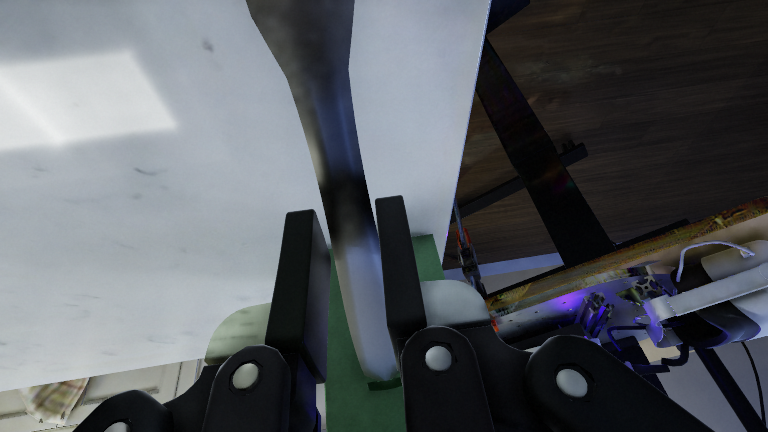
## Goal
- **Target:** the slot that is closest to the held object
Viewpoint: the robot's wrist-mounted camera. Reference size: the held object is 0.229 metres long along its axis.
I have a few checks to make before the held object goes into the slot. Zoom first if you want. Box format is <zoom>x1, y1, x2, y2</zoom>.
<zoom>310, 250, 470, 410</zoom>
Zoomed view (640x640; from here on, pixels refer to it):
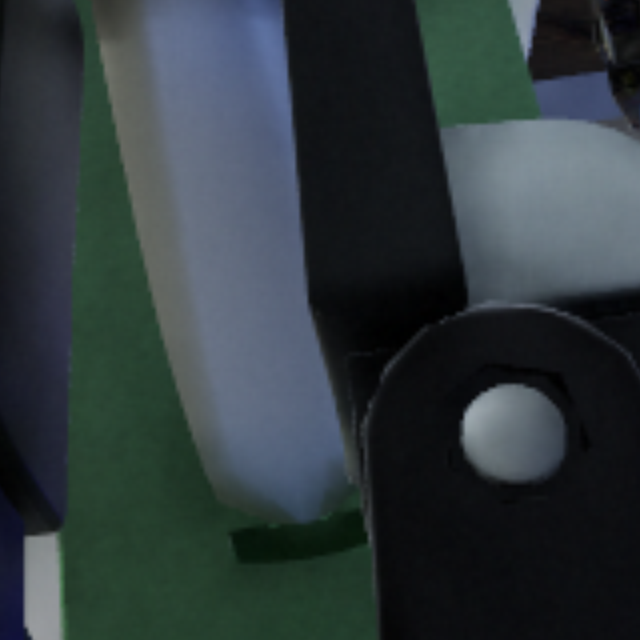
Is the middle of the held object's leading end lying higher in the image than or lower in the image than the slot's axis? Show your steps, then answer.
Leading end at (302, 511), slot at (308, 537)
Gap along the axis ≈ 19.2 mm
Pushed straight in, it lands at (307, 549)
Its miss has a component of 11.3 px down in the image
Scale that way ≈ 9.65 px/mm
Offset = 11.3 / 9.65 = 1.2 mm
Answer: Lower
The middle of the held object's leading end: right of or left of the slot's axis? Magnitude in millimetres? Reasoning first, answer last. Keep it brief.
Leading end at (302, 511), slot at (308, 537)
Gap along the axis ≈ 19.2 mm
Pushed straight in, it lands at (307, 549)
Its miss has a component of 1.4 px left
Scale that way ≈ 8.84 px/mm
Offset = 1.4 / 8.84 = 0.2 mm
Answer: Left, 0.2 mm
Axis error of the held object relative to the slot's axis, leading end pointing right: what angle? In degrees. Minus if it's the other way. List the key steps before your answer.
Leading end at (302, 511)
50 mm back along its center line: (230, 189)
If it were straight, that would be at (281, 358)
The difference has a component of 55.8 px left
At about 12.98 px/mm, that's 55.8 / 12.98 = 4.3 mm
Its tail end leans asin(4.3 / 50) = 5° that way, so its leading end points right
Answer: +5
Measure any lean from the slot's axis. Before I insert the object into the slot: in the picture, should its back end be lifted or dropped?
Dropped
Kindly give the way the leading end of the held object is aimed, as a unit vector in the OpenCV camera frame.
[0.12, 0.79, 0.60]
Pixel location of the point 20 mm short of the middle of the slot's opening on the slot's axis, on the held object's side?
(303, 497)
